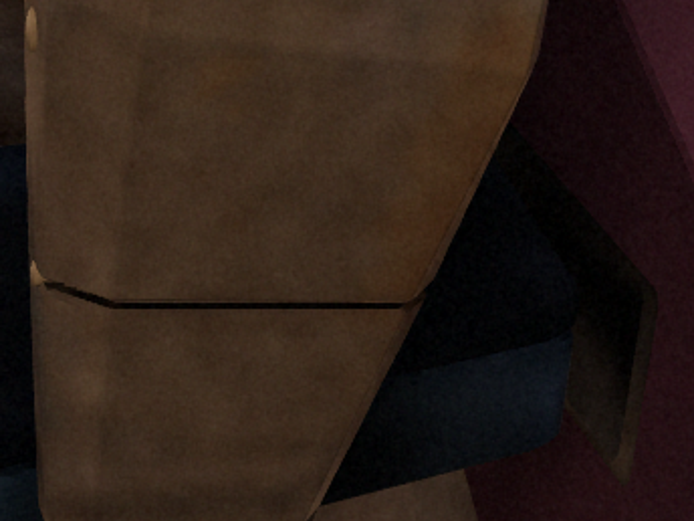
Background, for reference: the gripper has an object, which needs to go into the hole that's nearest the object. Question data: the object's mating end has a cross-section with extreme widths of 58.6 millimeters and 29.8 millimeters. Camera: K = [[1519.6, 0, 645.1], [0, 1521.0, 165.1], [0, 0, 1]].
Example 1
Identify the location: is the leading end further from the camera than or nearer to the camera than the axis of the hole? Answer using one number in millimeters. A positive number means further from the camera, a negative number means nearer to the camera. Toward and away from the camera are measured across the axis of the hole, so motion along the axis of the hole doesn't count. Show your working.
Leading end at (505, 251), hole at (533, 260)
Gap along the axis ≈ 4.1 mm
Pushed straight in, it lands at (529, 245)
Its miss has a component of 1.2 px further from the camera
Scale that way ≈ 2.56 px/mm
Offset = 1.2 / 2.56 = 0.5 mm
Answer: 0.5

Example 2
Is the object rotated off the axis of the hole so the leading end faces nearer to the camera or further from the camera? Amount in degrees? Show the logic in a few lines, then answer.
If it were straight, the object would be seen about 67° from end-on
It's seen about 71° from end-on
Its rear end leans 71 - 67 = 4° further from the camera, so its leading end points nearer to the camera
Answer: 4 deg nearer

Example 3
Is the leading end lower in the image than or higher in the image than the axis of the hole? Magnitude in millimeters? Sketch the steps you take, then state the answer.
Leading end at (505, 251), hole at (533, 260)
Gap along the axis ≈ 4.1 mm
Pushed straight in, it lands at (529, 245)
Its miss has a component of 15.6 px toward the top of the picture
Scale that way ≈ 6.29 px/mm
Offset = 15.6 / 6.29 = 2.5 mm
Answer: 2.5 mm higher

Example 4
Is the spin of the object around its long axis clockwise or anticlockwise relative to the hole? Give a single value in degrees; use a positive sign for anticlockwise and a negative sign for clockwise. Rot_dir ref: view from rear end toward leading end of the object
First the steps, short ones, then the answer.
Across its leading end, its midline runs from (498, 320) to (513, 176)
Matched to the hole, that would run from (499, 322) to (512, 174)
So it's rolled about 2° clockwise
Answer: -2

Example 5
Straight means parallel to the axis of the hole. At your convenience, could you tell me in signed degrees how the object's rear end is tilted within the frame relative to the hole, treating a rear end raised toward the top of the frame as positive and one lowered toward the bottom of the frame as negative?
+2°

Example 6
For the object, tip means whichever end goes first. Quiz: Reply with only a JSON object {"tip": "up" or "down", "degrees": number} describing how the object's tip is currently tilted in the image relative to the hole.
{"tip": "down", "degrees": 2}
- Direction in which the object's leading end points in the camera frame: [0.89, -0.15, 0.43]
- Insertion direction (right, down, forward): [0.86, -0.18, 0.48]
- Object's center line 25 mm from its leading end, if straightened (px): (355, 285)
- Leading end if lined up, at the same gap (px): (510, 266)
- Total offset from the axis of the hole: 2.5 mm
